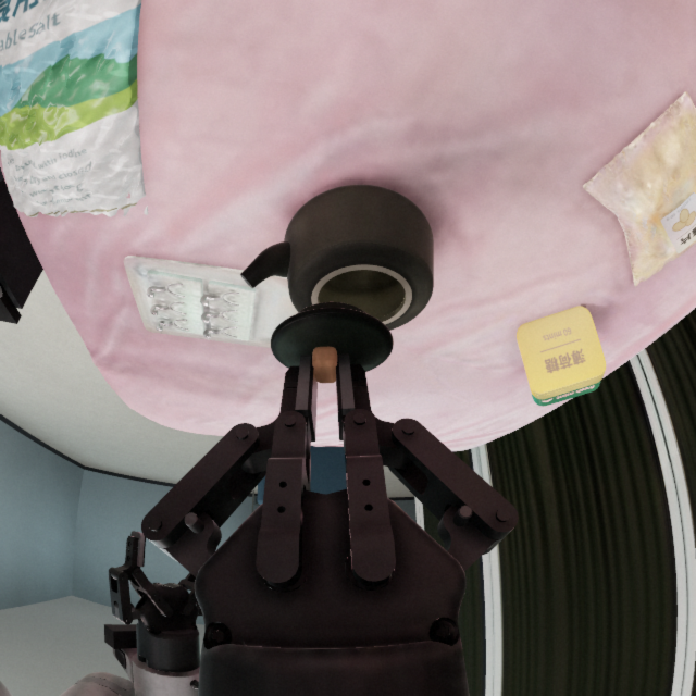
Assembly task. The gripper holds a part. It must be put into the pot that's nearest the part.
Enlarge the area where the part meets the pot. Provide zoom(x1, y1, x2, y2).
zoom(240, 170, 480, 410)
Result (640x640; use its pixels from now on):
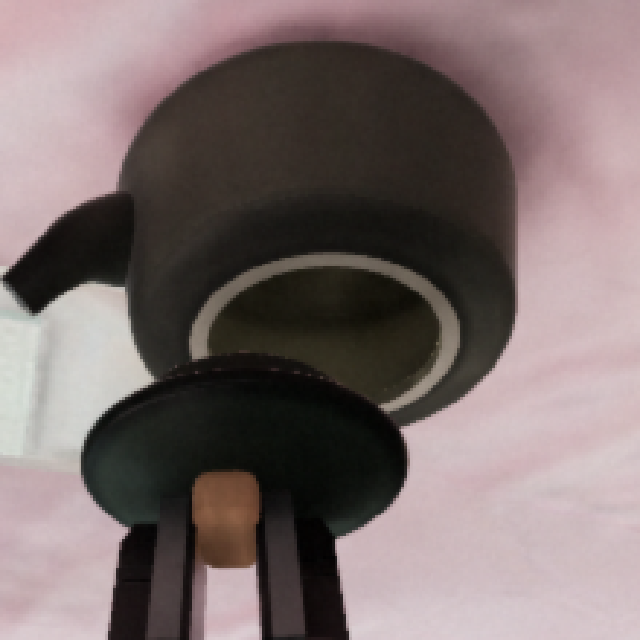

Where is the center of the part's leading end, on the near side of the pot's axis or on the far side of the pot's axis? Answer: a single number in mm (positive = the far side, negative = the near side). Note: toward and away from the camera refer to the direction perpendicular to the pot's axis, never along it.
-9.8

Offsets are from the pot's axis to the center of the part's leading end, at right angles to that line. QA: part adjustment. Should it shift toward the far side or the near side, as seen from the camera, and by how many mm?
Far side, 9.8 mm

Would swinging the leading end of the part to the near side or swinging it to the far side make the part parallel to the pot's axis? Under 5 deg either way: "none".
none

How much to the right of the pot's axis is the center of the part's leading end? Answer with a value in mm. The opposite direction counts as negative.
-16.7

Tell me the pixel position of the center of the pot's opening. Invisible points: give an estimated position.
[325, 349]

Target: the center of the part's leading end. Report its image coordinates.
[244, 421]

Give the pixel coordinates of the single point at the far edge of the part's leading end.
[250, 479]

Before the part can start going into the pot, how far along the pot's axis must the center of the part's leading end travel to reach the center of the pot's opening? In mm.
25.4 mm

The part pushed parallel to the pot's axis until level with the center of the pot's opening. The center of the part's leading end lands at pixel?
[245, 321]

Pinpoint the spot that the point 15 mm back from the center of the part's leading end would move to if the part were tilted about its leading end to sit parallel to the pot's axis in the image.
[244, 489]

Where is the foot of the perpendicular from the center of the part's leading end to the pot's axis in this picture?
[331, 447]

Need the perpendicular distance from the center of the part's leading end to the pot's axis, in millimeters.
19.3
